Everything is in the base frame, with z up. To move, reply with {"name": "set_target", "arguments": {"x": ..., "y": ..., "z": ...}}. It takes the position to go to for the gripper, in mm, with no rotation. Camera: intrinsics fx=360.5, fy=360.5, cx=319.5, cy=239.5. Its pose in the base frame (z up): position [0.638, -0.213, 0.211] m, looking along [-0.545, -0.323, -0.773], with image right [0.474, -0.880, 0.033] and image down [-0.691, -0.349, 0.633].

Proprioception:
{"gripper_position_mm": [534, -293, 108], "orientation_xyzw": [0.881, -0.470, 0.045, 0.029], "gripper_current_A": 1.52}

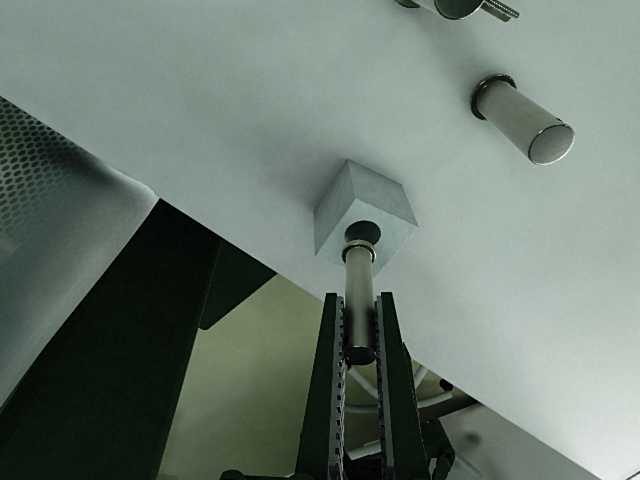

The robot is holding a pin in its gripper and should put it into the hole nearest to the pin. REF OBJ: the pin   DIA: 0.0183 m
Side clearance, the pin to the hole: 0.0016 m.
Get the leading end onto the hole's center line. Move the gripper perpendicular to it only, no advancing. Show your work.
Now at [534, -293, 108]
Move by [0, -5, 0]
x: 534 + 0 = 534
y: -293 - 5 = -298
z: 108 + 0 = 108
Answer: {"name": "set_target", "arguments": {"x": 534, "y": -298, "z": 108}}
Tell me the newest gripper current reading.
1.52 A
